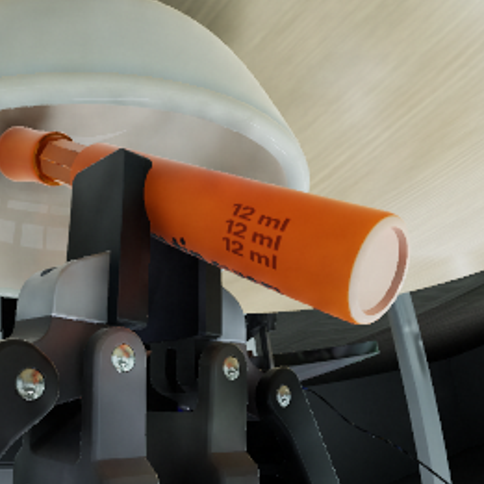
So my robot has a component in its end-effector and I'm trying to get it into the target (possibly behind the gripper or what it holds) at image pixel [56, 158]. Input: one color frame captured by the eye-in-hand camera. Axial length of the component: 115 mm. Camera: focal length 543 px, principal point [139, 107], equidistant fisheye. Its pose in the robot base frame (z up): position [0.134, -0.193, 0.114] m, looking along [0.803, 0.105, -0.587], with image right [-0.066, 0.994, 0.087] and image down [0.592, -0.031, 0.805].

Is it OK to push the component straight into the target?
Not yet. Tilt the component's back end 6 deg toward the top of the picture and 6 deg away from the viewer, pivoting on its leading end. Then push it straight in.

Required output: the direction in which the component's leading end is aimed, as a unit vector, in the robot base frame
[0.67, -0.44, -0.60]

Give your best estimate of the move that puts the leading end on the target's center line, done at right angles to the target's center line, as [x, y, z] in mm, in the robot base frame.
[-0.1, 0.0, -0.2]

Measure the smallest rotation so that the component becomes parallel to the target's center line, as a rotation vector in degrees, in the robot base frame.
[-6, -4, -4]
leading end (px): [59, 160]
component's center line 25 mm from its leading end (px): [96, 173]
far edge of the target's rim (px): [75, 161]
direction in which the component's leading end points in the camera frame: [-0.54, -0.07, 0.84]
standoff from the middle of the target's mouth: 2 mm
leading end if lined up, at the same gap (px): [58, 159]
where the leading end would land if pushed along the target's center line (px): [56, 159]
